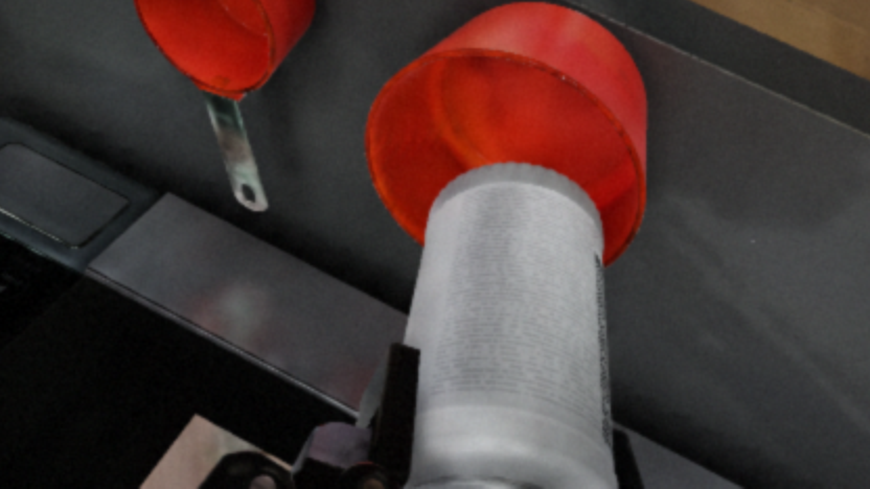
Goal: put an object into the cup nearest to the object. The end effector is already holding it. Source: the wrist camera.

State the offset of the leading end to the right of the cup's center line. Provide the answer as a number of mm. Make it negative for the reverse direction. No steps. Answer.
11
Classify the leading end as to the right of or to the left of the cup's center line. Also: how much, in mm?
Right, 11 mm
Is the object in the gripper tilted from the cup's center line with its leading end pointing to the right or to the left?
Left
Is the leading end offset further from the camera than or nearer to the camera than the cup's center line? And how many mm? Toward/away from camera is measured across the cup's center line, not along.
Further, 3 mm
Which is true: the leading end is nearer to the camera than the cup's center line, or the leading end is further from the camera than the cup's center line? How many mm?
Further, 3 mm
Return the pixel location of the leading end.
[514, 223]
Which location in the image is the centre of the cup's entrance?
[496, 182]
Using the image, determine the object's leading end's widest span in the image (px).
164 px
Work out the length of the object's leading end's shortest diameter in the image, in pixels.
120 px
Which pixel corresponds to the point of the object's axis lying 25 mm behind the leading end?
[509, 284]
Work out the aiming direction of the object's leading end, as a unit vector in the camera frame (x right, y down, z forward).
[0.12, -0.64, 0.76]
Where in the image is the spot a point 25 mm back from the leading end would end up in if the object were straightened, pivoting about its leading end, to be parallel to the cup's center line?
[488, 280]
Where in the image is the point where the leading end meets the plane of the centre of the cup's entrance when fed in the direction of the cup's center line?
[523, 204]
